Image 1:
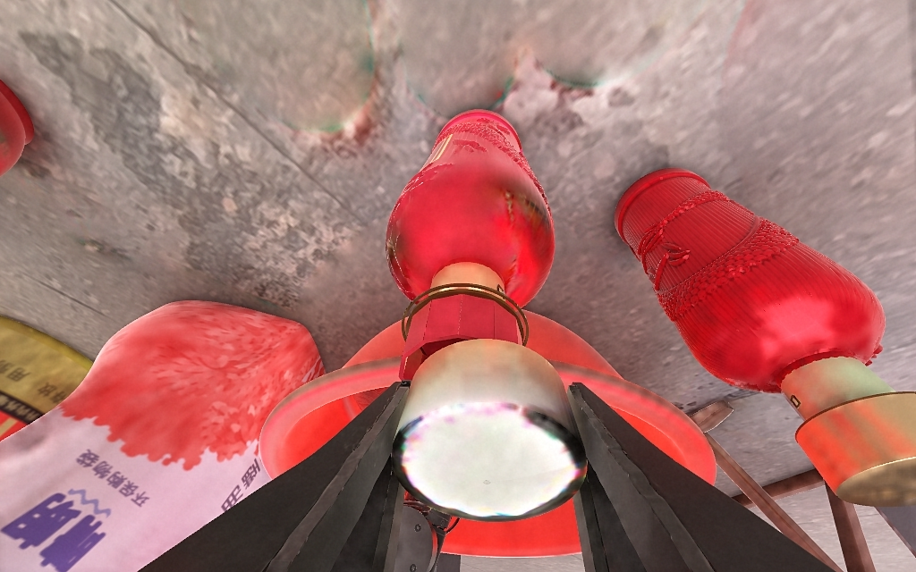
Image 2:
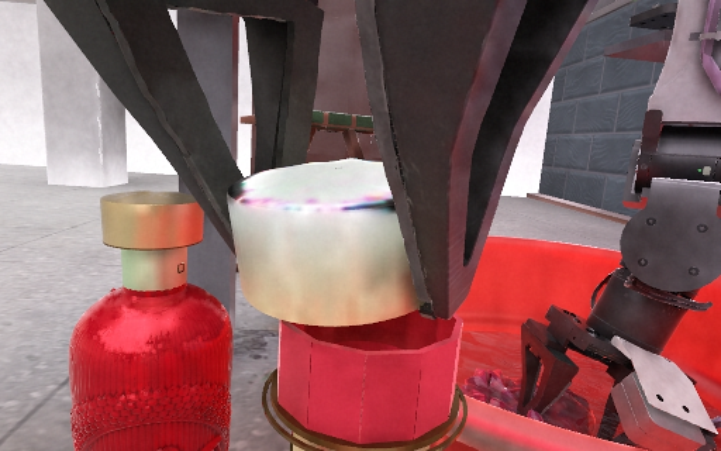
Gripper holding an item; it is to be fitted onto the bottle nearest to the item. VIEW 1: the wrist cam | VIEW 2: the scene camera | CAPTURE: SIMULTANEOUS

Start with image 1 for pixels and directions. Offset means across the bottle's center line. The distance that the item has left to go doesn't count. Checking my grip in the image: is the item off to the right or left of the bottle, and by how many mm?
Right, 7.9 mm
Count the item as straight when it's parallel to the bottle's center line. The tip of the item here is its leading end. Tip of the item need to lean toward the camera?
Yes
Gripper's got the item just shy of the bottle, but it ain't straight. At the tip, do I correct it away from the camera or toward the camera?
Toward
